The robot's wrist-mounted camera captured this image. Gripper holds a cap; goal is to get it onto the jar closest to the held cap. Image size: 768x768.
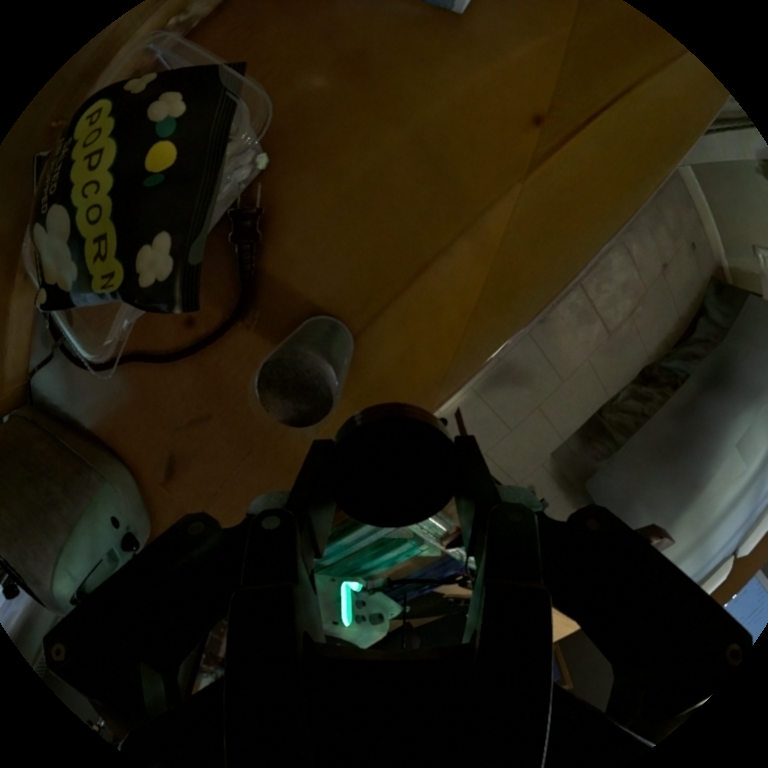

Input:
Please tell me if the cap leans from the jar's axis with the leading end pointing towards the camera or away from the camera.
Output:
Away

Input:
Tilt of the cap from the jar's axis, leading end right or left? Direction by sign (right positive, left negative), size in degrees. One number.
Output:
0
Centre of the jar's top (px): (294, 393)
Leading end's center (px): (392, 459)
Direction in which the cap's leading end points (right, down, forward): [-0.04, -0.31, 0.95]
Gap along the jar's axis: 35.5 mm
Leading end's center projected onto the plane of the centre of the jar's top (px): (389, 413)
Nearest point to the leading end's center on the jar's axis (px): (270, 433)
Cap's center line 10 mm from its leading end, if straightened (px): (393, 477)
